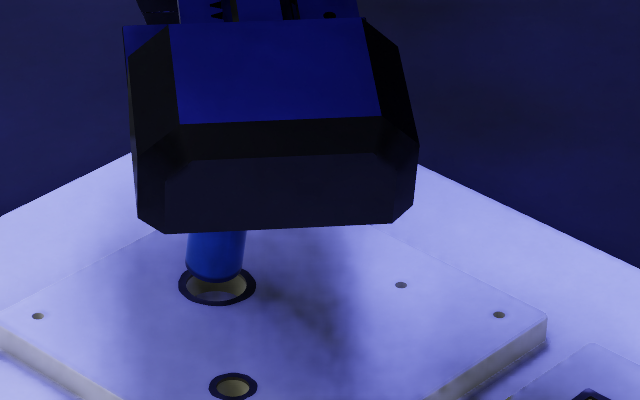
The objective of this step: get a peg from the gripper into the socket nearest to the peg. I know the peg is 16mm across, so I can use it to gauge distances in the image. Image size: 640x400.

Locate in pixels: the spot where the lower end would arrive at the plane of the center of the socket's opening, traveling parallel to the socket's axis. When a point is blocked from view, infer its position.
[213, 293]

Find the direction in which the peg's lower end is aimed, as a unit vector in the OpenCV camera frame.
[-0.12, 0.72, 0.68]

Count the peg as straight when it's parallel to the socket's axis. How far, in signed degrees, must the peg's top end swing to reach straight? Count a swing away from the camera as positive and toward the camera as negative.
+12°

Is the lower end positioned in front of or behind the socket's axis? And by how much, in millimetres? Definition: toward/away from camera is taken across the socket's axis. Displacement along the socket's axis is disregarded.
in front, 4.7 mm

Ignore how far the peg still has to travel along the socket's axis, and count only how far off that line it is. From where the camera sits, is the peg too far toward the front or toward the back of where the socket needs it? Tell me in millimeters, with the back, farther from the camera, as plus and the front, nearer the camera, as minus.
-4.7 mm

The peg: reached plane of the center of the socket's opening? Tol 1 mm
no

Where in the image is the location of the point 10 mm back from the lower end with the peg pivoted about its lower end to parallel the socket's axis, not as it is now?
[213, 233]

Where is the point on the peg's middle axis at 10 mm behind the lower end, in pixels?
[216, 238]

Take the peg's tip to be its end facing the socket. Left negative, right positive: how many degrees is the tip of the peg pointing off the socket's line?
-5°

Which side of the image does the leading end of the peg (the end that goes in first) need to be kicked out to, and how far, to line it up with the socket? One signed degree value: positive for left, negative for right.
-5°

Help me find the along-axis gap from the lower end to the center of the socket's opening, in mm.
9.9 mm

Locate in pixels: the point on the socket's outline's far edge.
[216, 267]

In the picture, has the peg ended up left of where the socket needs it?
Yes

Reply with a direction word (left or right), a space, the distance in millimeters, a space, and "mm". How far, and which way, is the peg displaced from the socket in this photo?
left 0.8 mm

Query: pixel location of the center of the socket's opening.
[216, 284]

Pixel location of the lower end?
[213, 263]

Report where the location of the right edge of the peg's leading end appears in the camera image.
[242, 265]

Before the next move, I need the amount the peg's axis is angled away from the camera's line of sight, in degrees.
45°

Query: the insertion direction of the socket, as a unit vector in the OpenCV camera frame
[-0.03, 0.85, 0.52]
